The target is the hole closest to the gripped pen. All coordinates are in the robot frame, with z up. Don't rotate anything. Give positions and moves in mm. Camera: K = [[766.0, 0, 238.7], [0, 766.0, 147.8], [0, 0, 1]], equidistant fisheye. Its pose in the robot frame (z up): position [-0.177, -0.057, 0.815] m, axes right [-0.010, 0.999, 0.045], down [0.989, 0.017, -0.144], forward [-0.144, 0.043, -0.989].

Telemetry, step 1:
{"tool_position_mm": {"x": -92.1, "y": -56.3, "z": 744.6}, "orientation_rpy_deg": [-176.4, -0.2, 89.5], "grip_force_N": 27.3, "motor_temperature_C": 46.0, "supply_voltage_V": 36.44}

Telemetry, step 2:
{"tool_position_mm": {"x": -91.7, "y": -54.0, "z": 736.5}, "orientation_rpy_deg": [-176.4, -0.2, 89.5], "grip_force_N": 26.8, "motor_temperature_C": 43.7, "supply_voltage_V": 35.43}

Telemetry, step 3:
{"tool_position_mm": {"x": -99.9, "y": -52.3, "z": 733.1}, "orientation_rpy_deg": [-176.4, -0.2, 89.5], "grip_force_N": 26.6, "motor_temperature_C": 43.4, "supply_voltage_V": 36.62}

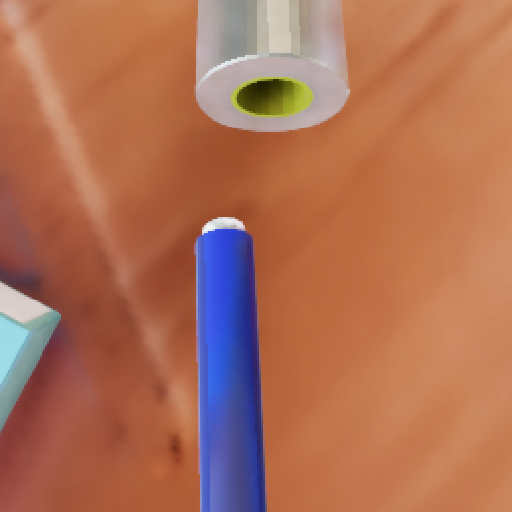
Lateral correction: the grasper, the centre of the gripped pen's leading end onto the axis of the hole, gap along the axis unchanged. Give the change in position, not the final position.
{"x": 1.0, "y": 8.7, "z": -3.3}

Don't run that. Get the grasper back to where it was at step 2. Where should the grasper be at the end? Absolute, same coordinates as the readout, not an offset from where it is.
{"x": -91.7, "y": -54.0, "z": 736.5}
